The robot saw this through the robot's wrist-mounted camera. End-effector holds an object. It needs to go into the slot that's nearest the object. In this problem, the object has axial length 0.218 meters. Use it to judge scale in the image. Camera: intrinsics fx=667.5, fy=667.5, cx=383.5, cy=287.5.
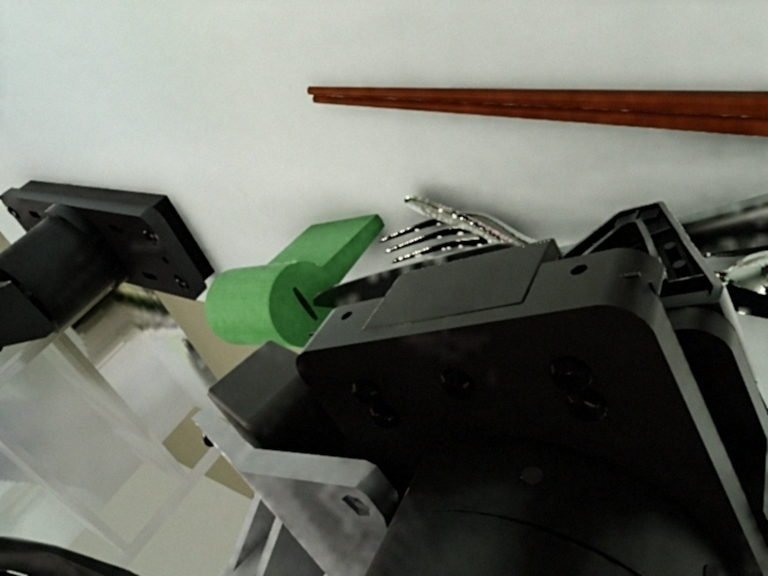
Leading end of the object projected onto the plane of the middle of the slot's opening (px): (309, 303)
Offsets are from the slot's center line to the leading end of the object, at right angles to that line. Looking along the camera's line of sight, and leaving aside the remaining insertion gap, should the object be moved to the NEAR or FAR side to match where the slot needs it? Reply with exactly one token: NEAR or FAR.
NEAR
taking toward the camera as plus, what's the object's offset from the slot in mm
-1.9 mm
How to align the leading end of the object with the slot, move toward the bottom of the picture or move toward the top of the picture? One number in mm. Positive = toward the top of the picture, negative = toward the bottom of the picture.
-0.3
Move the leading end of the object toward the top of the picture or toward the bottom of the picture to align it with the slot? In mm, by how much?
Down, 0.3 mm
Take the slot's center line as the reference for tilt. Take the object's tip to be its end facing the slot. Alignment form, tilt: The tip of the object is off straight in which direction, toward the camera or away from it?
The tip is off straight by 6° toward the camera.
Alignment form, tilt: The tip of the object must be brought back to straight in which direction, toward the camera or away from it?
The tip must be brought back 6° away from the camera.
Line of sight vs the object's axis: 43°
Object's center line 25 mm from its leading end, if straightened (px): (352, 302)
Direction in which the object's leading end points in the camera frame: [-0.74, 0.15, 0.65]
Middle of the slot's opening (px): (305, 304)
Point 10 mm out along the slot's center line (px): (320, 304)
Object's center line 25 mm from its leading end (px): (356, 294)
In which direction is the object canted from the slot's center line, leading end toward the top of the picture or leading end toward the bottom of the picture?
Down
